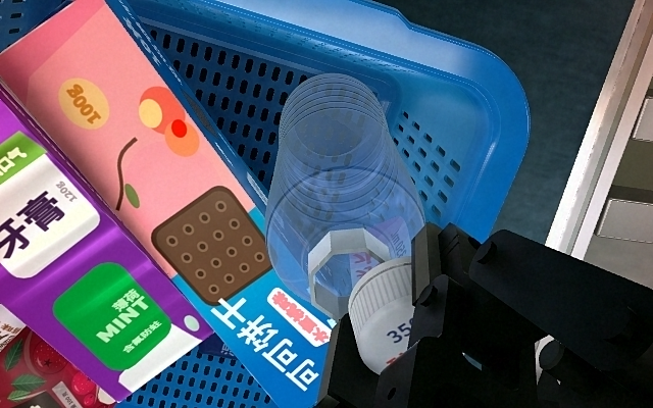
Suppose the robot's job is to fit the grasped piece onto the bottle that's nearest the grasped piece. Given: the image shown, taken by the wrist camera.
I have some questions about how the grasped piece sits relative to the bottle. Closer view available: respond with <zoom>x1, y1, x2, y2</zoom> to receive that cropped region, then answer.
<zoom>260, 68, 600, 408</zoom>
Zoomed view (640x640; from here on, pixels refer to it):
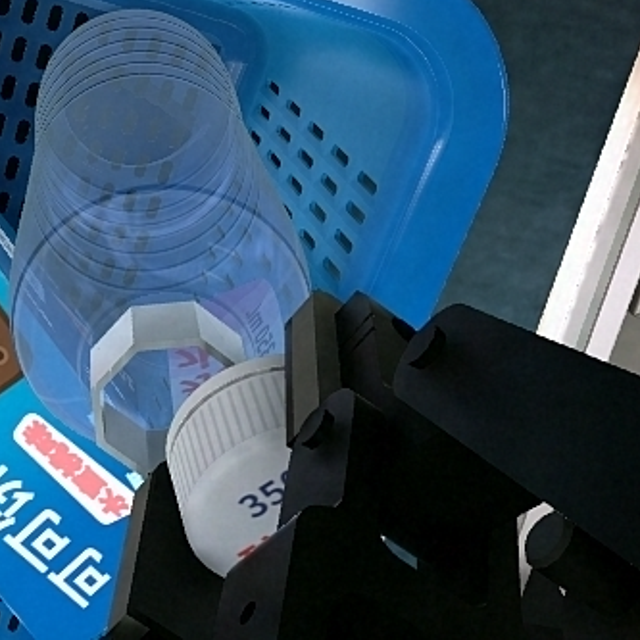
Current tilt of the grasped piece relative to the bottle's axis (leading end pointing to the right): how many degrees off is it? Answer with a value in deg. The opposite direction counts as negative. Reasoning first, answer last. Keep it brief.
Leading end at (270, 436)
10 mm back along its center line: (286, 481)
If it were straight, that would be at (280, 472)
The difference has a component of 4.6 px to the right
At about 6.79 px/mm, that's 4.6 / 6.79 = 0.7 mm
Its back end leans asin(0.7 / 10) = 4° that way, so its leading end points to the left
Final answer: -4
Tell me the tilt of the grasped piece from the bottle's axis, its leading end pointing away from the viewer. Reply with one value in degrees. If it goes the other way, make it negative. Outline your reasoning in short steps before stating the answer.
If it were straight, the grasped piece would be seen about 33° from end-on
It's seen about 45° from end-on
Its back end leans 45 - 33 = 12° away from the viewer, so its leading end points toward the viewer
Final answer: -12
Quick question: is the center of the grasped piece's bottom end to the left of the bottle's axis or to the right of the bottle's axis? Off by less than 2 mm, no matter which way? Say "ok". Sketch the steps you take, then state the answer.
Leading end at (270, 436), bottle at (173, 410)
Gap along the axis ≈ 8.3 mm
Pushed straight on, it lands at (263, 408)
Its miss has a component of 89.1 px to the right
Scale that way ≈ 6.21 px/mm
Offset = 89.1 / 6.21 = 14.3 mm
Final answer: Right
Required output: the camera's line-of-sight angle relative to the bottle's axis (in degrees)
31
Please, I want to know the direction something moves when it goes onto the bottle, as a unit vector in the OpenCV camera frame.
[-0.03, -0.40, 0.92]
